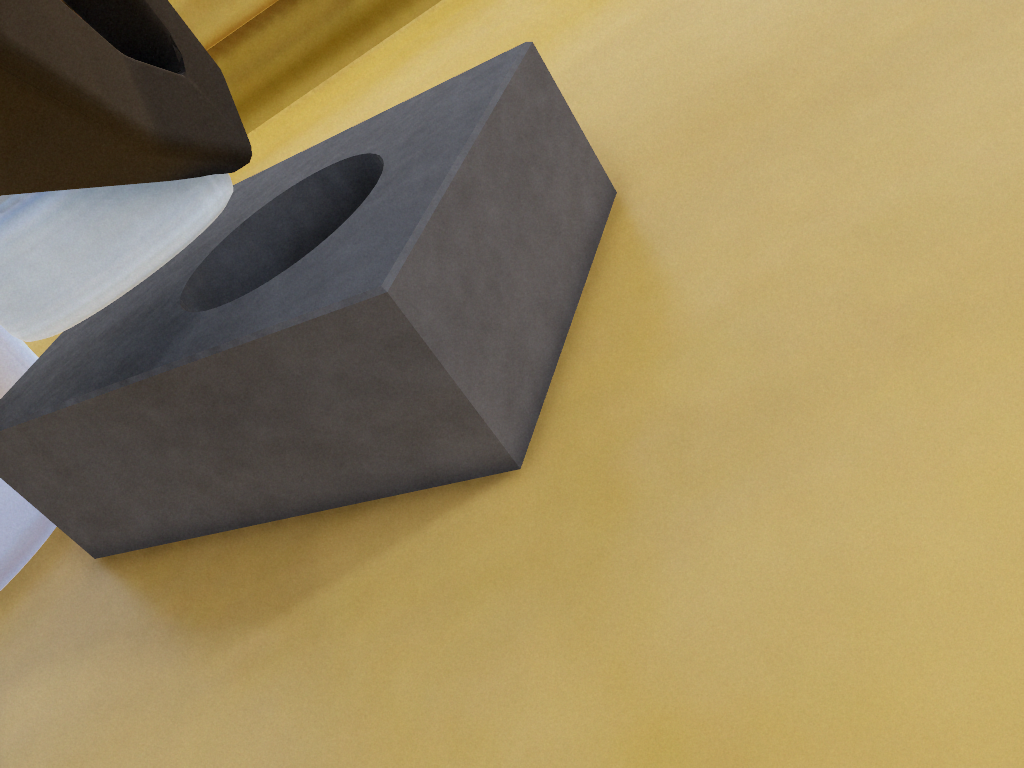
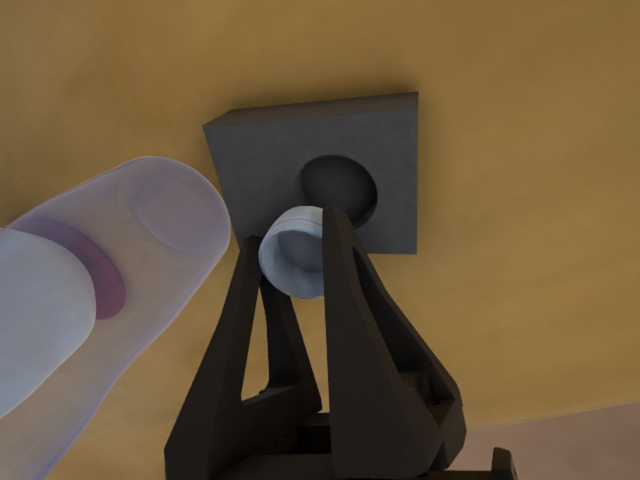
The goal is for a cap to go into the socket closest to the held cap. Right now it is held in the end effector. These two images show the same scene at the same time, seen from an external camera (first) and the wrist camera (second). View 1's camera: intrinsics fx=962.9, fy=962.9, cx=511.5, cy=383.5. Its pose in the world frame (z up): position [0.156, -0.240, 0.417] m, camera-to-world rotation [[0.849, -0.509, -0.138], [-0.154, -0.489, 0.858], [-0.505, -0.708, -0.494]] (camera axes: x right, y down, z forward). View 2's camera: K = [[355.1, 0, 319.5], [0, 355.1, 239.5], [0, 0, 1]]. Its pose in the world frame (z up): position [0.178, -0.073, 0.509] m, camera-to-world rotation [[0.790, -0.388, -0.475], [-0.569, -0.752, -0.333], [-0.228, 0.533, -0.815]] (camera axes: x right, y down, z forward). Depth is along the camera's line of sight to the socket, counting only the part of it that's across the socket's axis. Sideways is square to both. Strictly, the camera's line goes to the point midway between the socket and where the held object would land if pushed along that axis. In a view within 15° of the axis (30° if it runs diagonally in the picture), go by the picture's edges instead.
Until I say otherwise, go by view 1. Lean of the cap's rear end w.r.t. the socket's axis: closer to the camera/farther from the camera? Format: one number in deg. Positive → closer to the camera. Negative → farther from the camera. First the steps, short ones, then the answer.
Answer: If it were straight, the cap would be seen about 79° from end-on
It's seen about 82° from end-on
Its rear end leans 82 - 79 = 3° farther from the camera, so its leading end points closer to the camera
Final answer: -3

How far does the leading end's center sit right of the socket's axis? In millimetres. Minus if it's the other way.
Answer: -17.8

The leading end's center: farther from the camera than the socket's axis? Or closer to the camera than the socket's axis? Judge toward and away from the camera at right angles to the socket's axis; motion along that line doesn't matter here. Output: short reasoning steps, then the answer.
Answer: View 1: leading end at (133, 265), socket at (280, 229)
View 2: leading end at (312, 241), socket at (334, 196)
Let g be the gap along the axis, d the offset away from view 1's camera, and s the offset to the right in view 1
s ≈ -17.8 mm
In view 1 it looks 7.3 mm out along the axis: 0.97 g + 0.25 d + 0.02 s = 7.3
In view 2 it looks -0.6 mm across the axis (right is positive): -0.97 d + 0.26 s = -0.6
Solving: g = 9.0 mm, d = -4.2 mm
Final answer: closer

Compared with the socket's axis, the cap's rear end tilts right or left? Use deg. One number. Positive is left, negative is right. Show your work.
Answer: Leading end at (133, 265)
10 mm back along its center line: (78, 200)
If it were straight, that would be at (76, 202)
The difference has a component of 2.3 px right
At about 8.34 px/mm, that's 2.3 / 8.34 = 0.3 mm
Its rear end leans asin(0.3 / 10) = 2° that way, so its leading end points left
Final answer: -2
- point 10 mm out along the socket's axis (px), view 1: (233, 170)
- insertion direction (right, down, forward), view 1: [0.50, 0.71, 0.49]
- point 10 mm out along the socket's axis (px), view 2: (329, 207)
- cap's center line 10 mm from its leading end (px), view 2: (305, 253)
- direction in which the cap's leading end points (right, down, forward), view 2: [0.26, -0.48, 0.84]
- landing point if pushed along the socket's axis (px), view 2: (317, 229)
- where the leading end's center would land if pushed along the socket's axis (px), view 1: (181, 317)

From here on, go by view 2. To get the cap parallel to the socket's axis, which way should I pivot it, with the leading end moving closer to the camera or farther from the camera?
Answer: closer

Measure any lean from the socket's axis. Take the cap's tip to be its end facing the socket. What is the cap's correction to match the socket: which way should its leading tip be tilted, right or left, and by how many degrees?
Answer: Left, 3 degrees
